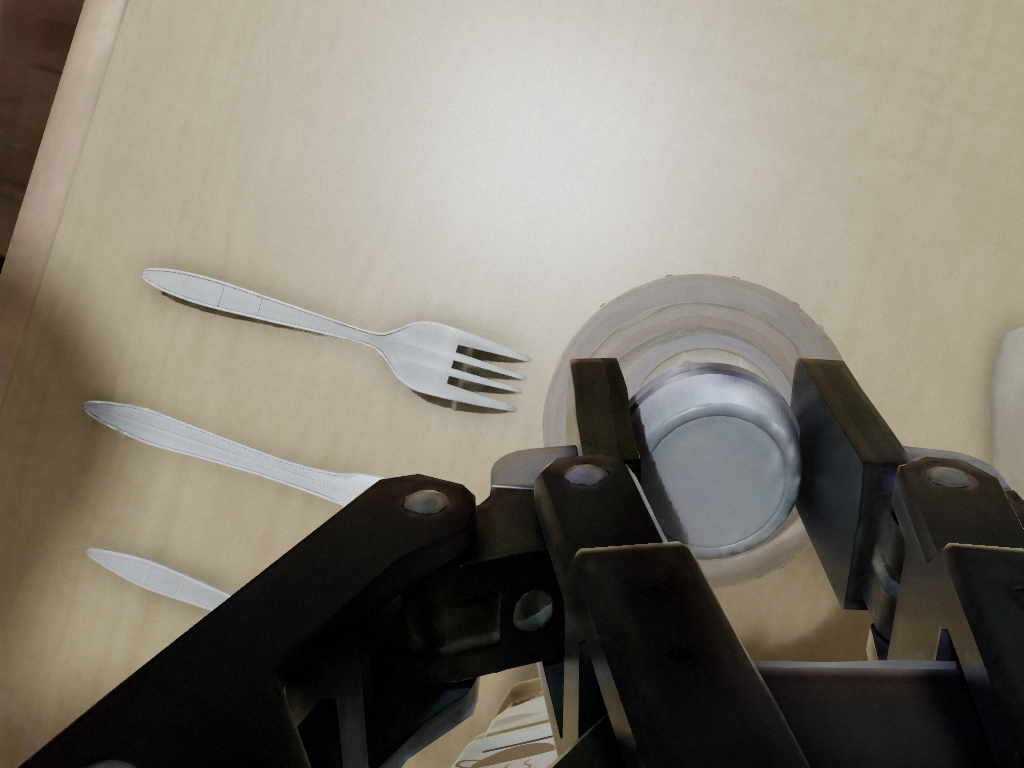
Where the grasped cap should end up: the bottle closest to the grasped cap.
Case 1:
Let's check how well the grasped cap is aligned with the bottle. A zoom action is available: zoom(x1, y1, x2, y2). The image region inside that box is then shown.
zoom(470, 300, 840, 670)
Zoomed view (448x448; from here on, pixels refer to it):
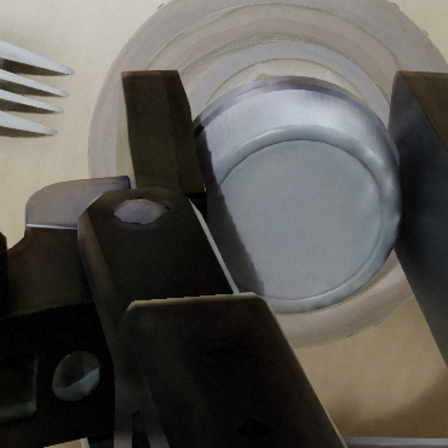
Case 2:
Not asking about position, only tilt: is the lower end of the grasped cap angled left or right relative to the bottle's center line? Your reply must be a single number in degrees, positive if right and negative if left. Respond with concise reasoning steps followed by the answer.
Lower end at (282,185)
10 mm back along its center line: (294,217)
If it were straight, that would be at (283,186)
The difference has a component of 10.3 px right
At about 8.35 px/mm, that's 10.3 / 8.35 = 1.2 mm
Its top leans asin(1.2 / 10) = 7° that way, so its lower end points left
Answer: -7
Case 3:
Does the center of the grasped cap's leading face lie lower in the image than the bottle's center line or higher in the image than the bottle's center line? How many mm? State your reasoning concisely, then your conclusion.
Lower end at (282,185), bottle at (285,151)
Gap along the axis ≈ 7.4 mm
Pushed straight on, it lands at (282,185)
Its miss has a component of 34.0 px toward the bottom of the picture
Scale that way ≈ 7.42 px/mm
Offset = 34.0 / 7.42 = 4.6 mm
Answer: lower, 4.6 mm
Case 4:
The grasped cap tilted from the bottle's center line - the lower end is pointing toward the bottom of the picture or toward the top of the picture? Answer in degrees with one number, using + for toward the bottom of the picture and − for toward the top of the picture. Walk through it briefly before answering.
Lower end at (282,185)
10 mm back along its center line: (294,217)
If it were straight, that would be at (283,186)
The difference has a component of 31.3 px toward the bottom of the picture
At about 8.24 px/mm, that's 31.3 / 8.24 = 3.8 mm
Its top leans asin(3.8 / 10) = 22° that way, so its lower end points toward the top of the picture
Answer: -22
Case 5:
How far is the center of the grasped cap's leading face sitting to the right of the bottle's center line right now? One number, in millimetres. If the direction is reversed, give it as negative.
-0.4
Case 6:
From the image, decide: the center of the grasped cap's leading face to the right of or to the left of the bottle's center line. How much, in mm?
left, 0.4 mm
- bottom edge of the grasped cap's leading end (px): (277,290)
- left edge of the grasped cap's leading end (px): (166,191)
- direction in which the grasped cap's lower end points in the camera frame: [0.03, -0.33, 0.94]
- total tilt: 24°
